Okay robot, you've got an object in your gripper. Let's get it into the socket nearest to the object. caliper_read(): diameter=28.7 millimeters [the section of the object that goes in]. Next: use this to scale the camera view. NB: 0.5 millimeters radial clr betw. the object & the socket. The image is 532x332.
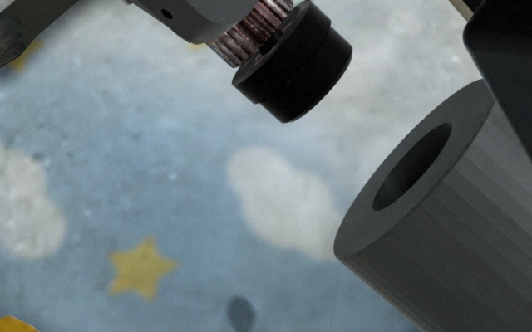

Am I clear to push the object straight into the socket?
No. Tilt the object's rear end 4° away from the viewer, pivoting on its leading end. Then guide it straight in.
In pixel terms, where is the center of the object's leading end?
[319, 87]
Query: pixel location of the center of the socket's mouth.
[411, 166]
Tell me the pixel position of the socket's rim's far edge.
[401, 158]
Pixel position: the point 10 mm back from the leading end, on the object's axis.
[290, 60]
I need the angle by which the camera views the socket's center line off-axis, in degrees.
77
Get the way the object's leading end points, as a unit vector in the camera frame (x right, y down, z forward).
[0.73, 0.65, 0.22]
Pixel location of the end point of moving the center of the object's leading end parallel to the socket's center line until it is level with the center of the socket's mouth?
[411, 167]
